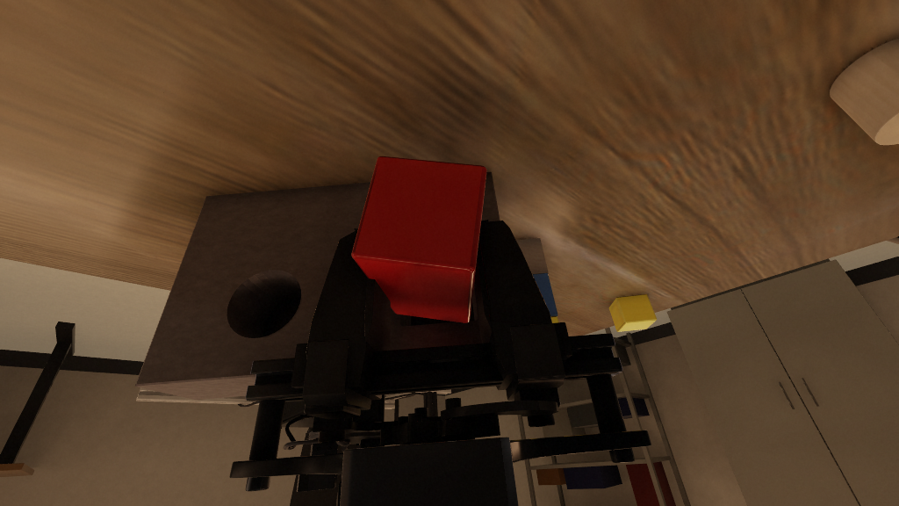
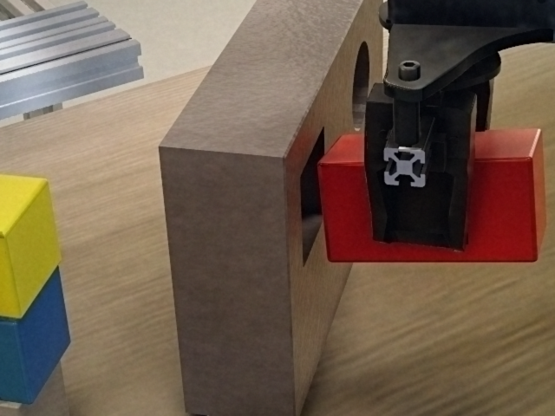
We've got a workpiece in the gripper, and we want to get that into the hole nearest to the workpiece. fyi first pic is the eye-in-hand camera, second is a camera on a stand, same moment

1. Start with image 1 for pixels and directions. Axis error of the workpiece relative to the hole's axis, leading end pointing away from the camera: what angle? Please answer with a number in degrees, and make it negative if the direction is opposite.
8
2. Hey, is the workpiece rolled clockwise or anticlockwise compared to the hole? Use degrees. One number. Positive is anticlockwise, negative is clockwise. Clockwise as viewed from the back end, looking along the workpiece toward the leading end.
-12
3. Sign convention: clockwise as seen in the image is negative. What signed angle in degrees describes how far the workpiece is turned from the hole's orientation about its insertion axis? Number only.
-12
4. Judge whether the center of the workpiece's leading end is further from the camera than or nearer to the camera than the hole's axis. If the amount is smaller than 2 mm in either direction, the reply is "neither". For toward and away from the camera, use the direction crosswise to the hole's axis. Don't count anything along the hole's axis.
neither
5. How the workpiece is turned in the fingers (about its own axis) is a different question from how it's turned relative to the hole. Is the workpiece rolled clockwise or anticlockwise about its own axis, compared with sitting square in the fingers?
Clockwise
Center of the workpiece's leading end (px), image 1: (437, 282)
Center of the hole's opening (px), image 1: (437, 287)
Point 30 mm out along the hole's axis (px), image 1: (430, 252)
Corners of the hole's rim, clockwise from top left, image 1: (400, 258), (470, 253), (478, 320), (400, 326)
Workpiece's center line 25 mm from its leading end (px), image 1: (432, 260)
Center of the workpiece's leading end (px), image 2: (332, 197)
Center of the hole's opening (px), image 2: (313, 196)
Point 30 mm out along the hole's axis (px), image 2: (412, 205)
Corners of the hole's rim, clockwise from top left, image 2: (324, 124), (325, 213), (303, 269), (300, 176)
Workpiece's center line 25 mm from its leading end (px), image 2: (414, 195)
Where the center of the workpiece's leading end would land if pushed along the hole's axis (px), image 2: (313, 195)
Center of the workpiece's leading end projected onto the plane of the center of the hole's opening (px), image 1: (438, 288)
